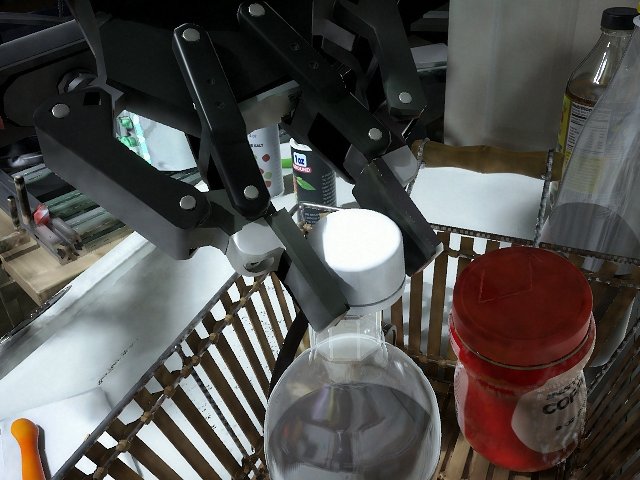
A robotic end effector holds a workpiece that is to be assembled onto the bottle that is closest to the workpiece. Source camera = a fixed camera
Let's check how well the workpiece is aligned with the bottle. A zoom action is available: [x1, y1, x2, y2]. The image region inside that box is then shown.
[250, 150, 450, 350]
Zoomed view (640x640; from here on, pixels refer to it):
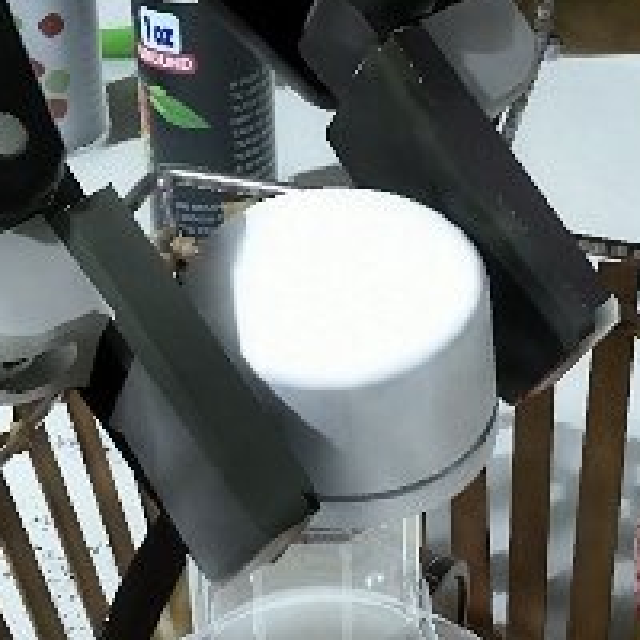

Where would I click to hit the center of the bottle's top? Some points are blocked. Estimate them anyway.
x=303, y=477

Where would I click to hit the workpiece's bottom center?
x=347, y=420

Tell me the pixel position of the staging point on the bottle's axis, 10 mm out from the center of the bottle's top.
x=299, y=401

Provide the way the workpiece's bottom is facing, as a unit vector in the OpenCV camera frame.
[0.09, 0.76, 0.64]

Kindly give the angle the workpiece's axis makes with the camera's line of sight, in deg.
46.0

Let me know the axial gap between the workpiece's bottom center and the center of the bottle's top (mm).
7

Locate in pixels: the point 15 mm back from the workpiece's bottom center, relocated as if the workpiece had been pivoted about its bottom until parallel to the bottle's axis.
x=343, y=300

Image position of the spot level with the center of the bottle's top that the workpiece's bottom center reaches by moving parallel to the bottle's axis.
x=348, y=470

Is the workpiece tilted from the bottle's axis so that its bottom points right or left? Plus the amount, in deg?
1.8° right

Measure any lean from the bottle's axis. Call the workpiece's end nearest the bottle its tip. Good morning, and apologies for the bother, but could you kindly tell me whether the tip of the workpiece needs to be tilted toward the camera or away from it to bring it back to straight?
Toward

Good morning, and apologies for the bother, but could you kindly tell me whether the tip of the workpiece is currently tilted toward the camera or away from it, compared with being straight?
Away
